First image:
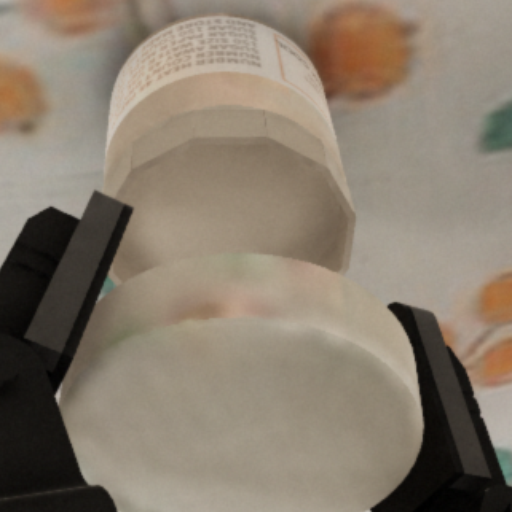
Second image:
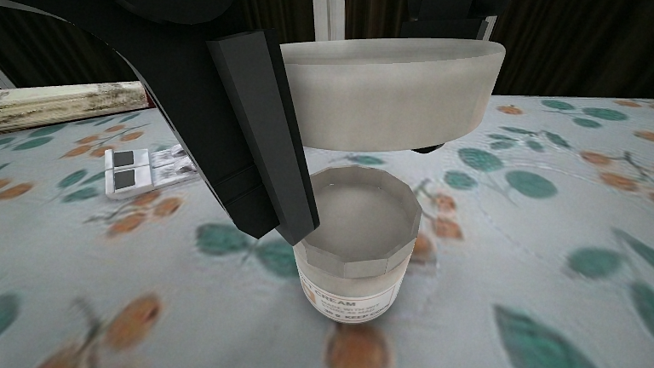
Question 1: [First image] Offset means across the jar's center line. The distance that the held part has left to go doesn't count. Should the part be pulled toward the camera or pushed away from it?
pushed

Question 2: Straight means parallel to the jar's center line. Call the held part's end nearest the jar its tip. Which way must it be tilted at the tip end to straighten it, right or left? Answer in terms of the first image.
left

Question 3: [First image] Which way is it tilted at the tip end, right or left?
right
